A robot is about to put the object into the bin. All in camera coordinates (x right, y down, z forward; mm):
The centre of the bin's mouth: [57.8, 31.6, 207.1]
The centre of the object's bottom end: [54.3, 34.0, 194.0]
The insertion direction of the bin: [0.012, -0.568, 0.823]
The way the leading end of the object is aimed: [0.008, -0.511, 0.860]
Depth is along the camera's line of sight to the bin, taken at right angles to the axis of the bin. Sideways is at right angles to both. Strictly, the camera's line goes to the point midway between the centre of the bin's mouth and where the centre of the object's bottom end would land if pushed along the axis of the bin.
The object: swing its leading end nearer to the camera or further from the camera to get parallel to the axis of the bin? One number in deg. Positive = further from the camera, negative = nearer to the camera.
-4
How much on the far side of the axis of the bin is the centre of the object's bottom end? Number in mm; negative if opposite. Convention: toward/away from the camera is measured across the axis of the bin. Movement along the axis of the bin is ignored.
-6.4
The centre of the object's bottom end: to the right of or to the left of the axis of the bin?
Left
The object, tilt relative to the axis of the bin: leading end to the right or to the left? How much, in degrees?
Left, 2°
